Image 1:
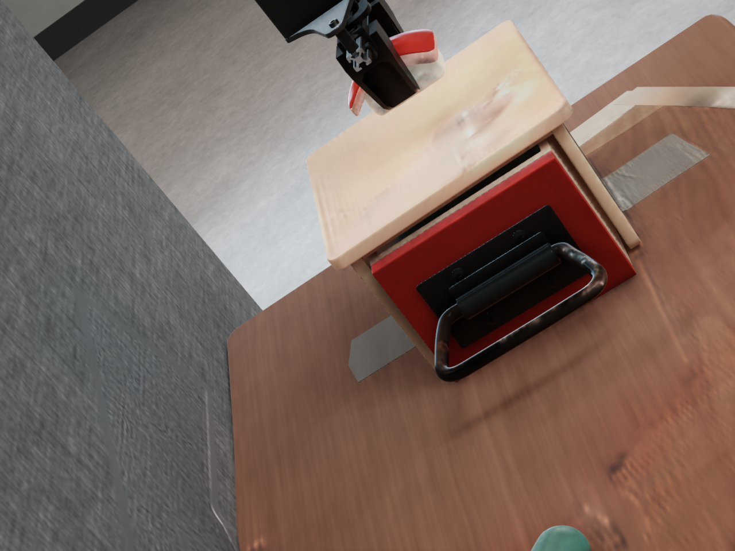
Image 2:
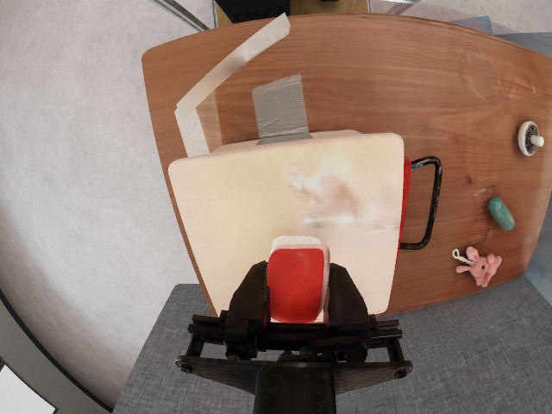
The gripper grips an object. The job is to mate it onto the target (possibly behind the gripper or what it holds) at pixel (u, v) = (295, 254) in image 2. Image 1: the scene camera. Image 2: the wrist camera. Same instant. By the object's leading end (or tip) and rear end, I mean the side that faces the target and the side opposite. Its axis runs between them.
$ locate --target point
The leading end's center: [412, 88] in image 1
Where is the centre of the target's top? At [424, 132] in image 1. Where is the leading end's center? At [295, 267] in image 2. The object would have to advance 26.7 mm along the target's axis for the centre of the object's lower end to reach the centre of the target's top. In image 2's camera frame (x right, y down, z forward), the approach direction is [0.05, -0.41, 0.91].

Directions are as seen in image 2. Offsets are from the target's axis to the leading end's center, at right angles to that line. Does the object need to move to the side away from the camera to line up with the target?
Yes

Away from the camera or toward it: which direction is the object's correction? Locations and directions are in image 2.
Away from the camera.

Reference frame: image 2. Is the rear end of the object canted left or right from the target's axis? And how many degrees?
2 degrees left

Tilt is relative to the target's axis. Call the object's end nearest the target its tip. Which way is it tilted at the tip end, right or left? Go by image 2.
right

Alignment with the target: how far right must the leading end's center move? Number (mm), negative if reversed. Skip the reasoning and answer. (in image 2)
0.3

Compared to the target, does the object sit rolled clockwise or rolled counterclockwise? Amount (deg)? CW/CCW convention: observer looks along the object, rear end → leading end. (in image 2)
7 degrees clockwise
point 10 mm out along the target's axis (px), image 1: [414, 119]
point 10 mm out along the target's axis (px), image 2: [296, 263]
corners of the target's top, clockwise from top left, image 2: [164, 163], [404, 133], [387, 312], [221, 326]
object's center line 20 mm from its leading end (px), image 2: [295, 291]
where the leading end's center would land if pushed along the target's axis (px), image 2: [295, 244]
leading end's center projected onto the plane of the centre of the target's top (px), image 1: [437, 124]

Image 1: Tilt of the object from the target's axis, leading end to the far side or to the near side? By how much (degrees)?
2 degrees to the near side
